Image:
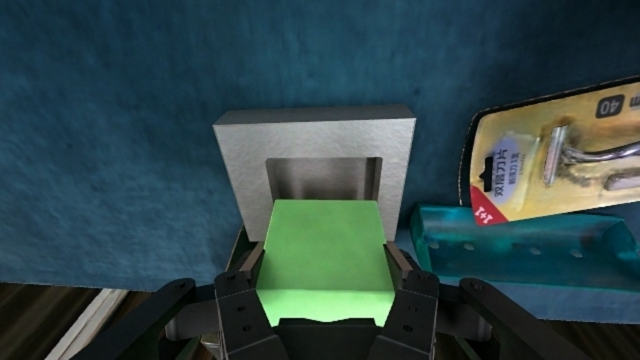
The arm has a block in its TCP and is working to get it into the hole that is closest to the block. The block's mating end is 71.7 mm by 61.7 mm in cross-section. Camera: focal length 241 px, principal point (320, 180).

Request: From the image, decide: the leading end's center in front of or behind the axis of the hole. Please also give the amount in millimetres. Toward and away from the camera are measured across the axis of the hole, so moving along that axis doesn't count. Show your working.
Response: Leading end at (325, 228), hole at (324, 198)
Gap along the axis ≈ 3.8 mm
Pushed straight in, it lands at (325, 224)
Its miss has a component of 26.5 px away from the viewer
Scale that way ≈ 0.99 px/mm
Offset = 26.5 / 0.99 = 26.8 mm
Answer: behind, 26.8 mm
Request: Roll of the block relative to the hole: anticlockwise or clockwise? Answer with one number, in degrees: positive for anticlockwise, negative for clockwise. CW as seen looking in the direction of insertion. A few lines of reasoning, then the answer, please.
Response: Across its leading end, its midline runs from (279, 227) to (371, 229)
Matched to the hole, that would run from (279, 228) to (371, 228)
So it's rolled about 2° clockwise
Answer: -2
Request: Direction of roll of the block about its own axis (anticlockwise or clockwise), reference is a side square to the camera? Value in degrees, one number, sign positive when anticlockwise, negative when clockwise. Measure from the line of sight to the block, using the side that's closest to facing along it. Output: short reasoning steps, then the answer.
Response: Across its leading end, its midline runs from (279, 227) to (371, 229)
Square to the camera, that would run from (279, 226) to (371, 230)
So it's rolled about 2° anticlockwise
Answer: 2
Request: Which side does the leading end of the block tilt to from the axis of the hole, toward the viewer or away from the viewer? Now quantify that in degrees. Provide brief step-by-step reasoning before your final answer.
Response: Leading end at (325, 228)
50 mm back along its center line: (322, 291)
If it were straight, that would be at (322, 289)
The difference has a component of 1.9 px away from the viewer
At about 0.93 px/mm, that's 1.9 / 0.93 = 2.0 mm
Its back end leans asin(2.0 / 50) = 2° that way, so its leading end points toward the viewer
Answer: toward, 2°
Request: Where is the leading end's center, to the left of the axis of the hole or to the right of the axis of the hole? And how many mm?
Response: right, 1.4 mm
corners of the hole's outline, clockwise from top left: (263, 158), (383, 155), (374, 230), (278, 230)
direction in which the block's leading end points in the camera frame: [0.05, -0.60, 0.80]
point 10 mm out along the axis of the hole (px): (324, 207)
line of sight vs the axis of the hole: 39°
